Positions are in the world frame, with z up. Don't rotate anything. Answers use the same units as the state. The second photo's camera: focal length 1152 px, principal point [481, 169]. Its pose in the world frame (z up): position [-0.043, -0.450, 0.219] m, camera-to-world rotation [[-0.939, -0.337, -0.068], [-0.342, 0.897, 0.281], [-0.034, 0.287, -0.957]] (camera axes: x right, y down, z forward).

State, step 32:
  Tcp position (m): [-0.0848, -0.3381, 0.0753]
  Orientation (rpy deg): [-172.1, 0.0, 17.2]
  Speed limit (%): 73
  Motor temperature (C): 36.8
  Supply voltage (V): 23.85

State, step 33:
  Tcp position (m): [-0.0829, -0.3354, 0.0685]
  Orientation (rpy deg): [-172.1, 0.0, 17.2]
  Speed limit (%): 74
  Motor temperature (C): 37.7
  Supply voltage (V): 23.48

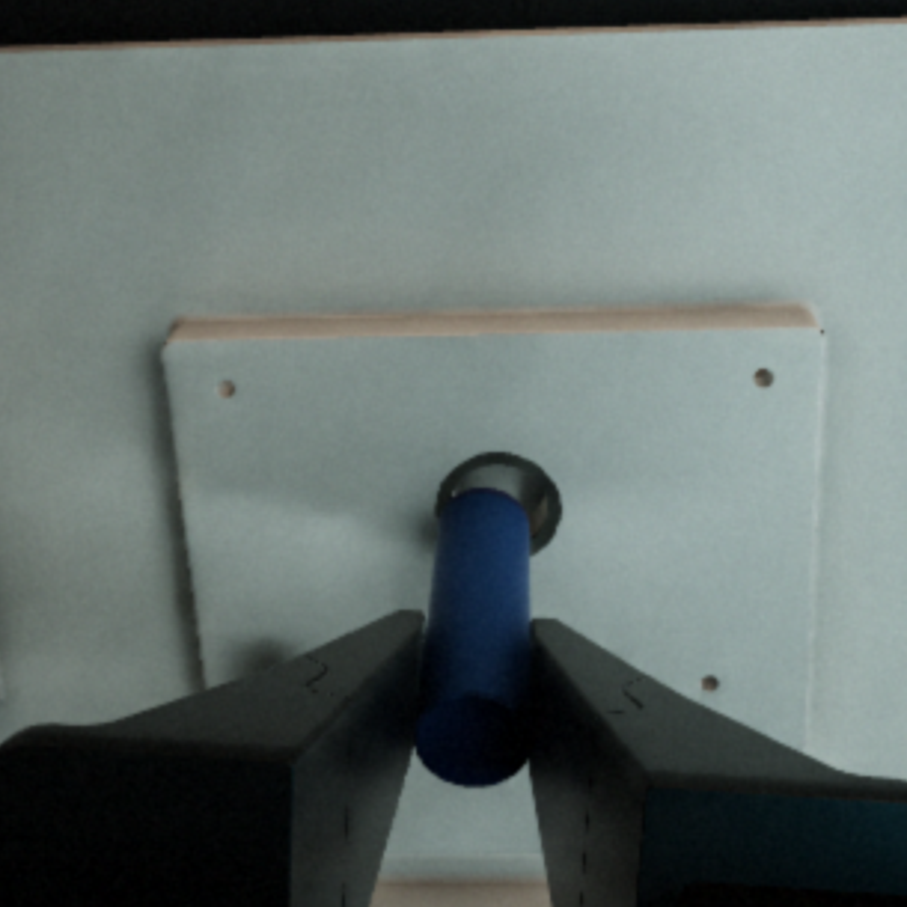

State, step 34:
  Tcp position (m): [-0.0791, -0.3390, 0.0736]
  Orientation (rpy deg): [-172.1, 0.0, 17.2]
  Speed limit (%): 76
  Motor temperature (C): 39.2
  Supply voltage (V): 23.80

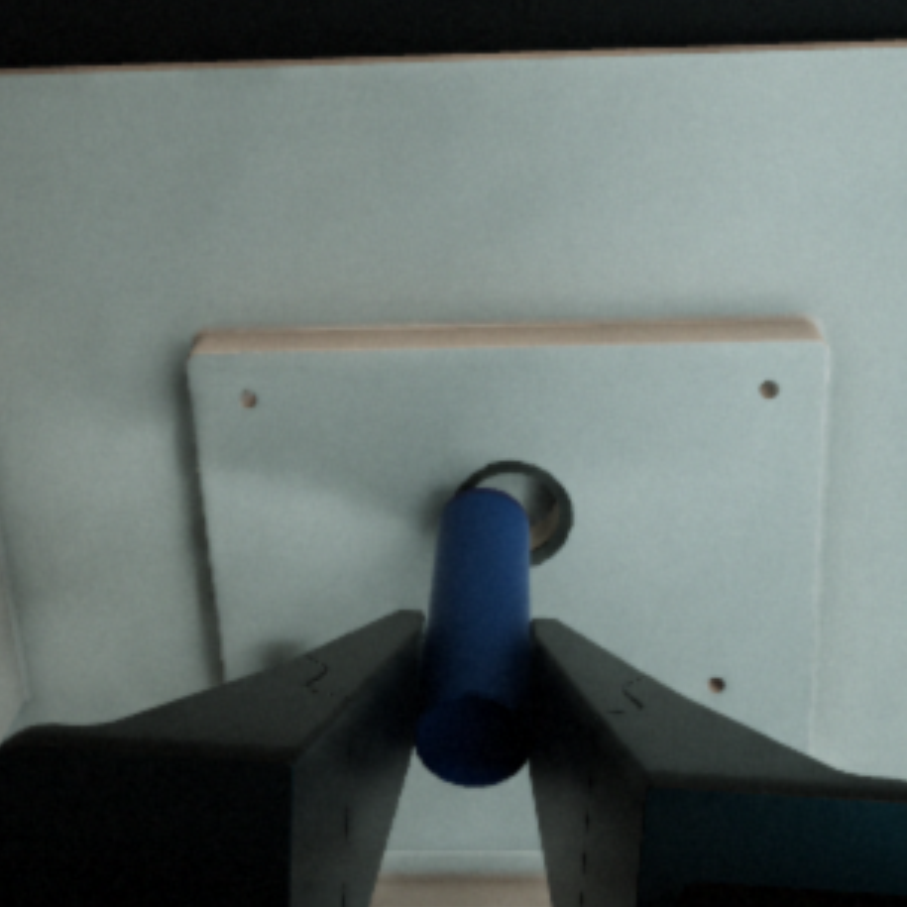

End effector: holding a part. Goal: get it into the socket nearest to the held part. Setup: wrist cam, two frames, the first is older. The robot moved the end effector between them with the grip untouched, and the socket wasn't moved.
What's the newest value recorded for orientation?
[-172.1, 0.0, 17.2]

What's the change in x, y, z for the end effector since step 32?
[0.0057, -0.0009, -0.0017]
